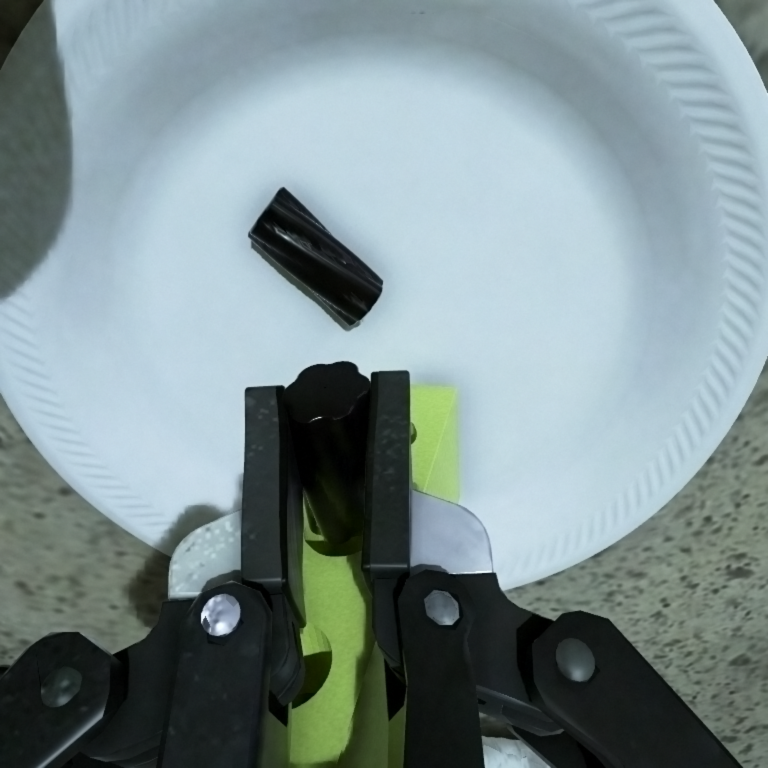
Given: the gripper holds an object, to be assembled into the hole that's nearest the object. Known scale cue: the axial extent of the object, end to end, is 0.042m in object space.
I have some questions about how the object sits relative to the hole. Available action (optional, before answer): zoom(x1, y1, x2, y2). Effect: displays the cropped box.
zoom(80, 230, 450, 600)
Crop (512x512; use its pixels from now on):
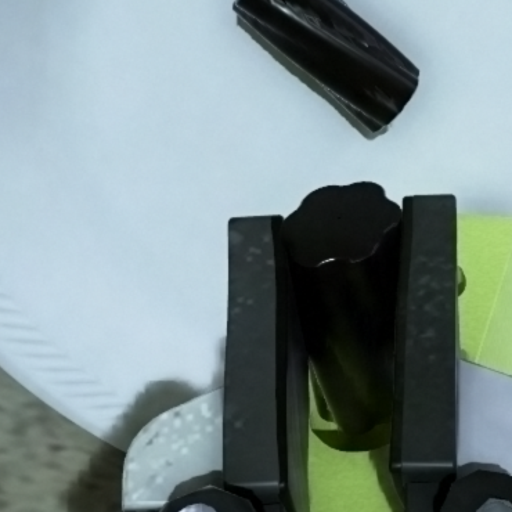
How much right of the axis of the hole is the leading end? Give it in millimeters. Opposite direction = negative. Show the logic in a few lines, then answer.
Leading end at (365, 395), hole at (364, 408)
Gap along the axis ≈ 3.0 mm
Pushed straight in, it lands at (367, 408)
Its miss has a component of 2.8 px right
Scale that way ≈ 6.06 px/mm
Offset = 2.8 / 6.06 = 0.5 mm
Final answer: 0.5
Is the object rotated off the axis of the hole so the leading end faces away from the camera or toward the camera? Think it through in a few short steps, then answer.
Leading end at (365, 395)
30 mm back along its center line: (343, 275)
If it were straight, that would be at (340, 244)
The difference has a component of 27.0 px toward the camera
At about 3.97 px/mm, that's 27.0 / 3.97 = 6.8 mm
Its back end leans asin(6.8 / 30) = 13° that way, so its leading end points away from the camera
Final answer: away
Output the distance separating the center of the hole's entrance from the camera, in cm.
14.0 cm
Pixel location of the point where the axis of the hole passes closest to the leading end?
(362, 395)
